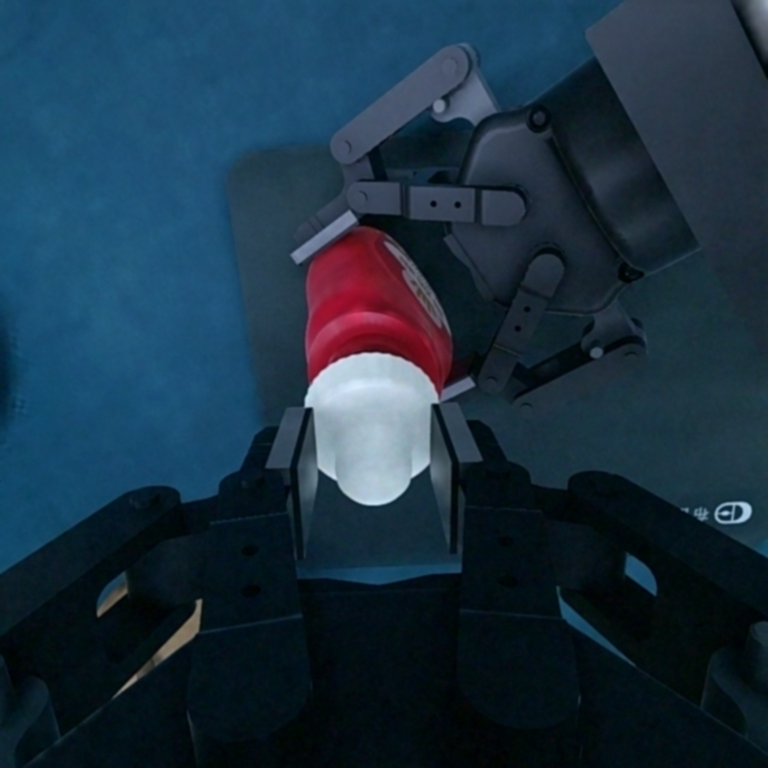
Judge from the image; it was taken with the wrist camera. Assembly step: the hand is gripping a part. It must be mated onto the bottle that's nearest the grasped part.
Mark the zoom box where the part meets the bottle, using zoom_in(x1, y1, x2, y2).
zoom_in(270, 290, 480, 500)
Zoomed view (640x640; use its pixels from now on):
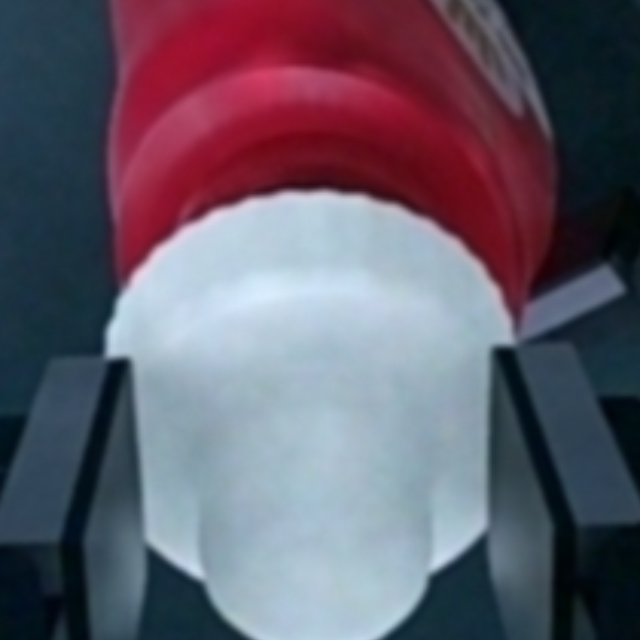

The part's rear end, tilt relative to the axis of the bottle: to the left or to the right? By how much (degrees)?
5 degrees right

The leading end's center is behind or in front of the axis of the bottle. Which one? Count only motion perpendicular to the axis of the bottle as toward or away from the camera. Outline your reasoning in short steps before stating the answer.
Leading end at (311, 364), bottle at (309, 309)
Gap along the axis ≈ 8.3 mm
Pushed straight on, it lands at (314, 333)
Its miss has a component of 23.2 px away from the viewer
Scale that way ≈ 9.47 px/mm
Offset = 23.2 / 9.47 = 2.4 mm
So: Behind

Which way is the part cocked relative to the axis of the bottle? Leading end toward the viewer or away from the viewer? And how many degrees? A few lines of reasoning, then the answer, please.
Leading end at (311, 364)
30 mm back along its center line: (317, 582)
If it were straight, that would be at (293, 506)
The difference has a component of 78.1 px away from the viewer
At about 11.15 px/mm, that's 78.1 / 11.15 = 7.0 mm
Its rear end leans asin(7.0 / 30) = 13° that way, so its leading end points toward the viewer
So: 13 degrees toward

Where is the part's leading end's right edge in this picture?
(512, 380)

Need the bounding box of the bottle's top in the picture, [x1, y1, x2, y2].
[157, 163, 460, 447]

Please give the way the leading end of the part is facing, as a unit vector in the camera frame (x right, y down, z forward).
[-0.03, -0.55, 0.83]

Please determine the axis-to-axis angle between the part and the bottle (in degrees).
14
